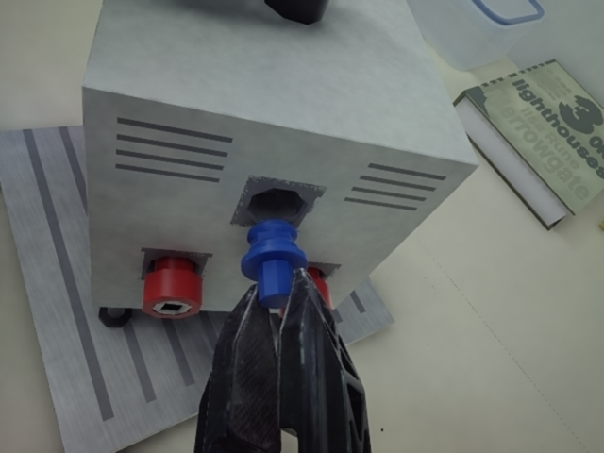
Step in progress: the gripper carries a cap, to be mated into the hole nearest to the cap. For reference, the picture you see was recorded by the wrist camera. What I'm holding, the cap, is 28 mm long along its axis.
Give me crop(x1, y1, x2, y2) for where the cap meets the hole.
crop(190, 170, 350, 330)
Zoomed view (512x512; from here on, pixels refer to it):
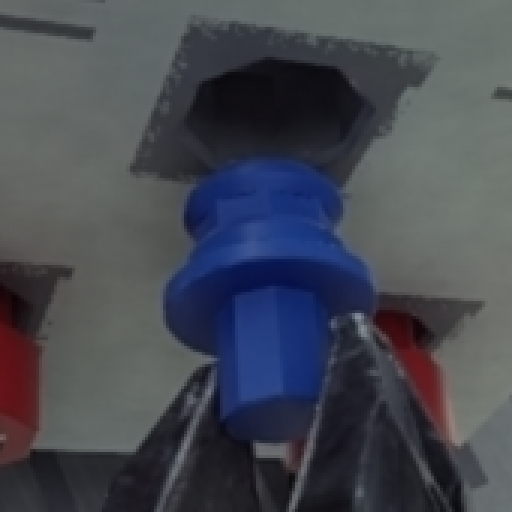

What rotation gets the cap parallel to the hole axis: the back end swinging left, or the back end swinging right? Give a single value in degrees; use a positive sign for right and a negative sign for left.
0.6

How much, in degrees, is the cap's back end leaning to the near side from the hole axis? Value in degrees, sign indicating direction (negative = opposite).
1.1

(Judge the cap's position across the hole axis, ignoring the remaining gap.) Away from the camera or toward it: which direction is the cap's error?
Away from the camera.

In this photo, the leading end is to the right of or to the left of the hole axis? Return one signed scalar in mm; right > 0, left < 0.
-2.1
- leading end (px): x=262, y=194
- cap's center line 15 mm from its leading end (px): x=271, y=310
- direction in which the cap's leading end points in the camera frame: [-0.10, -0.82, 0.56]
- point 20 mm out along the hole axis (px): x=290, y=277
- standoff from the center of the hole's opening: 3.9 mm
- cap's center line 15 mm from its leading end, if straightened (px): x=272, y=311
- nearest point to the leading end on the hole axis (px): x=277, y=148
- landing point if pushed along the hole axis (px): x=259, y=165
